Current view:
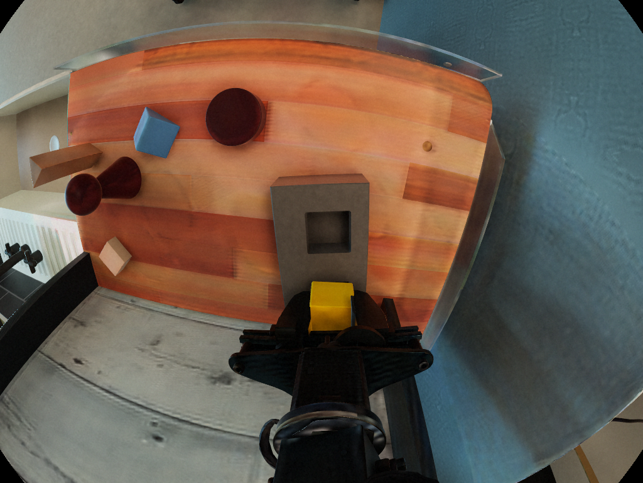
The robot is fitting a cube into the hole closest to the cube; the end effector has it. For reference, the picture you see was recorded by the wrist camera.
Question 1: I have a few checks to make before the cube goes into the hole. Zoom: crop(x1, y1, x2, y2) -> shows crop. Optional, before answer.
crop(290, 250, 390, 350)
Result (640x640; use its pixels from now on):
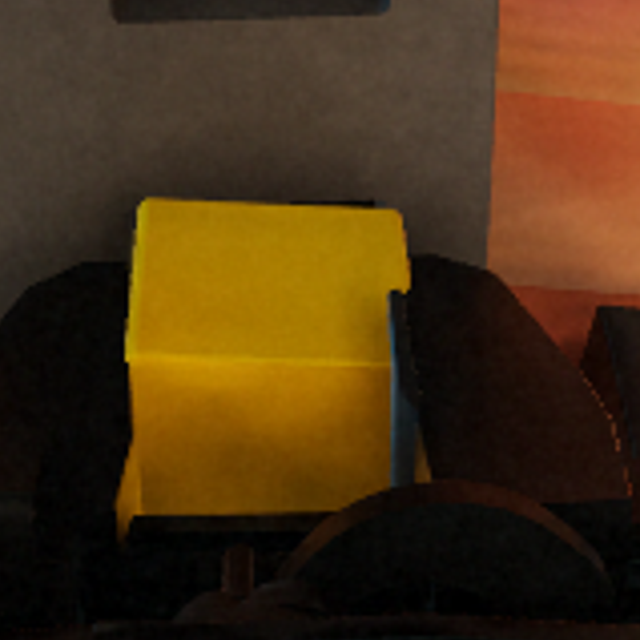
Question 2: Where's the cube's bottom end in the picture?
[262, 305]
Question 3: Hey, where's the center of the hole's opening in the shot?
[260, 309]
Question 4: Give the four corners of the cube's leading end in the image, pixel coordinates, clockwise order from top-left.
[139, 193], [402, 205], [375, 405], [132, 395]
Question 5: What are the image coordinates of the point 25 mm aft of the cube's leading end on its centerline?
[265, 453]
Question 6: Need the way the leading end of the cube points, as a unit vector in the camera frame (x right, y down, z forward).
[0.02, -0.42, 0.91]
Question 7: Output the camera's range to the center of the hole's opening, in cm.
19.7 cm
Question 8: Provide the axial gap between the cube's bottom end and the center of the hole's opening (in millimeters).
5.0 mm
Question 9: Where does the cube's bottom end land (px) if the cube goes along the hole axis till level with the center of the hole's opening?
[261, 279]
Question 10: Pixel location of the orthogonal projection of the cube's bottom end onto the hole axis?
[260, 335]
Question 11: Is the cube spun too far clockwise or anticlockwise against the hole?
clockwise
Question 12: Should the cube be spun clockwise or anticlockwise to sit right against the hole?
anticlockwise
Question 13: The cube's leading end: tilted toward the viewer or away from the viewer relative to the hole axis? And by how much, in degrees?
0°
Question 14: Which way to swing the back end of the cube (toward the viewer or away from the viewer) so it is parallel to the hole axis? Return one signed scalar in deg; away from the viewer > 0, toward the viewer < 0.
0
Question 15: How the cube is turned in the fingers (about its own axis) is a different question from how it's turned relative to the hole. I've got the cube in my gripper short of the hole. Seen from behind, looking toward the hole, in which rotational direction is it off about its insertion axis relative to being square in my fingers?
Clockwise
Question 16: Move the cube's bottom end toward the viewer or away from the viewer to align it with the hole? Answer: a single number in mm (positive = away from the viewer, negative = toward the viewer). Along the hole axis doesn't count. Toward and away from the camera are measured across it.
4.4
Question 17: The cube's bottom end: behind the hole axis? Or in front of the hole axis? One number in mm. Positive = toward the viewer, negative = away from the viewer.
4.4
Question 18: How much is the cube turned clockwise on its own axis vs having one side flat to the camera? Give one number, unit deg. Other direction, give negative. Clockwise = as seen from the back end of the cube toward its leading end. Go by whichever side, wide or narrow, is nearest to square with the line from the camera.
5
